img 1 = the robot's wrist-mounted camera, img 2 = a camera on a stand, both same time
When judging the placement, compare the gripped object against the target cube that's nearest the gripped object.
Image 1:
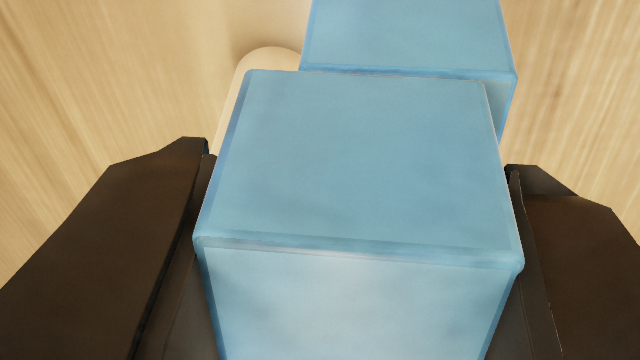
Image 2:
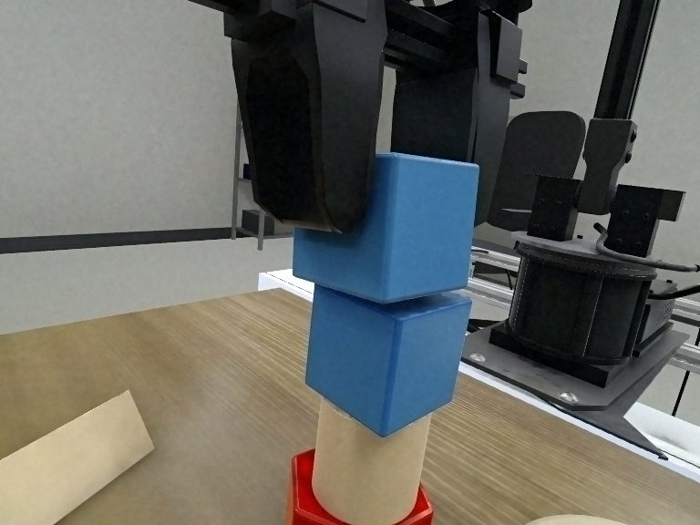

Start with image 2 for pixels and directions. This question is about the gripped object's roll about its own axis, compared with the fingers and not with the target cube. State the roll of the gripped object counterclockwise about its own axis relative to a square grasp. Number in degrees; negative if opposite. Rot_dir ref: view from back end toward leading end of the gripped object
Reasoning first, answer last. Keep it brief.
Across its leading end, its midline runs from (337, 271) to (430, 296)
Square in the fingers, that would run from (337, 271) to (431, 296)
So it's rolled about 0°
Answer: 0

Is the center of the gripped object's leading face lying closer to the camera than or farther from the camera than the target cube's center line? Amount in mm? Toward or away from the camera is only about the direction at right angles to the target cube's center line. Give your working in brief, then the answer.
Image 2: leading end at (379, 282), target cube at (393, 289)
Image 1: leading end at (357, 164), target cube at (398, 151)
Let g be the gap along the axis, d the offset away from image 2's camera, and s the offset to the right in image 2
s ≈ -3.6 mm
In image 2 it looks 1.2 mm out along the axis: 0.96 g + 0.29 d = 1.2
In image 1 it looks -5.9 mm across the axis (right is positive): 0.81 d + 0.59 s = -5.9
Solving: g = 2.7 mm, d = -4.7 mm
Answer: 4.7 mm closer

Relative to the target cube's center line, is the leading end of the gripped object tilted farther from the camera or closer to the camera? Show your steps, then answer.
If it were straight, the gripped object would be seen about 74° from end-on
It's seen about 78° from end-on
Its back end leans 78 - 74 = 4° farther from the camera, so its leading end points closer to the camera
Answer: closer

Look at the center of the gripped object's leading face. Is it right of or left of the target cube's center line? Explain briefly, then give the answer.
Leading end at (379, 282), target cube at (393, 289)
Gap along the axis ≈ 2.6 mm
Pushed straight on, it lands at (377, 293)
Its miss has a component of 14.8 px left
Scale that way ≈ 4.14 px/mm
Offset = 14.8 / 4.14 = 3.6 mm
Answer: left

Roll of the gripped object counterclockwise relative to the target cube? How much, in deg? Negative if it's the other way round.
-1

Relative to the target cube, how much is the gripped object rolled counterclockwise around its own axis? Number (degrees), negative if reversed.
-1

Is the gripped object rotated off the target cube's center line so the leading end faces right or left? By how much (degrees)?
3° right

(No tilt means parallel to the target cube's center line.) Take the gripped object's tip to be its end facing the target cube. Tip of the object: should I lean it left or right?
Left.
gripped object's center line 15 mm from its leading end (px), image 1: (352, 244)
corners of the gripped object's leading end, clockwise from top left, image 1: (244, 64), (485, 77), (445, 242), (259, 229)
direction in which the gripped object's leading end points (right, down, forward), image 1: [0.08, -0.68, 0.73]
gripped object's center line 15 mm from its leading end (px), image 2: (383, 219)
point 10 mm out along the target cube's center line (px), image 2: (398, 250)
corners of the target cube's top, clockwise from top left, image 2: (312, 280), (388, 269), (475, 299), (400, 319)
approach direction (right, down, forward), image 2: [-0.11, 0.96, 0.24]
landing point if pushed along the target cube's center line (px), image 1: (358, 151)

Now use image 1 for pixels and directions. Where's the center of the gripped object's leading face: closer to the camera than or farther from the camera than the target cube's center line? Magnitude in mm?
0.1 mm farther
